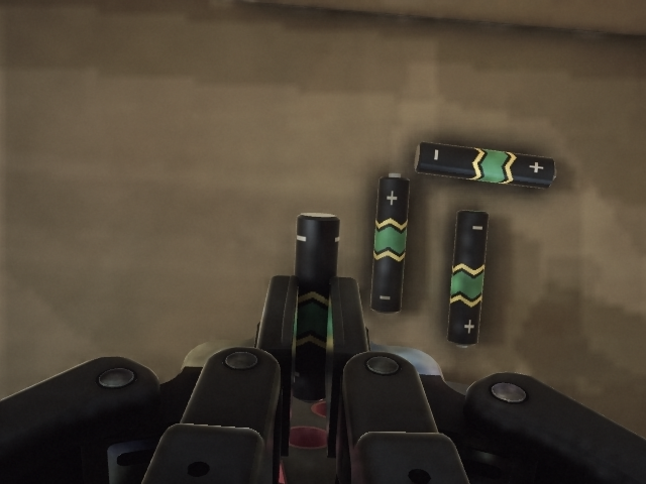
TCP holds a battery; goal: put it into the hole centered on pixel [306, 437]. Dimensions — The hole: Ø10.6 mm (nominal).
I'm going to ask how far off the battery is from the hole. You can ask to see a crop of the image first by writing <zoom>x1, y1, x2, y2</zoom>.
<zoom>160, 210, 420, 470</zoom>
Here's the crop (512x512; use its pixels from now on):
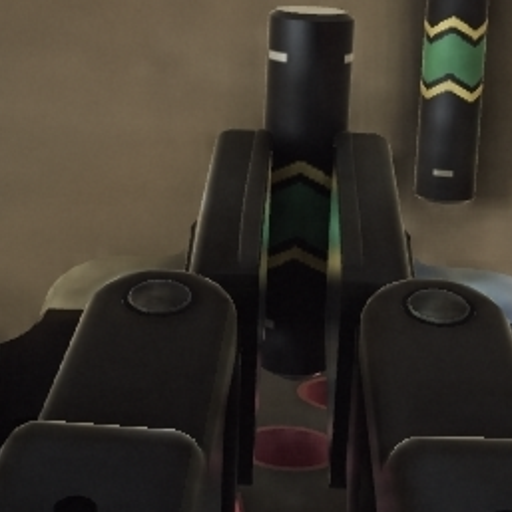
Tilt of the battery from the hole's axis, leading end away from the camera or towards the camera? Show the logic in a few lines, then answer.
Leading end at (293, 374)
30 mm back along its center line: (306, 126)
If it were straight, that would be at (311, 124)
The difference has a component of 2.3 px towards the camera
At about 1.21 px/mm, that's 2.3 / 1.21 = 1.9 mm
Its rear end leans asin(1.9 / 30) = 4° that way, so its leading end points away from the camera
So: Away
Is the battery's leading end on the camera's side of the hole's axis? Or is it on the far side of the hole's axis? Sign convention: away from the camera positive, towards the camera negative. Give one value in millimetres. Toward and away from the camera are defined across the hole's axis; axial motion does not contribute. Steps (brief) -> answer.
Leading end at (293, 374), hole at (288, 447)
Gap along the axis ≈ 5.9 mm
Pushed straight in, it lands at (289, 422)
Its miss has a component of 24.5 px away from the camera
Scale that way ≈ 3.41 px/mm
Offset = 24.5 / 3.41 = 7.2 mm
So: 7.2
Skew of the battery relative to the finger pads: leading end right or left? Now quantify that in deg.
0°
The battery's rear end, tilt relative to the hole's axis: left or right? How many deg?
1° left
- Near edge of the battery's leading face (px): (292, 389)
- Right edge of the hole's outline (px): (335, 450)
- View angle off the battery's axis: 67°
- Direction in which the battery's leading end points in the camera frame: [-0.05, 0.99, 0.15]
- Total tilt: 4°
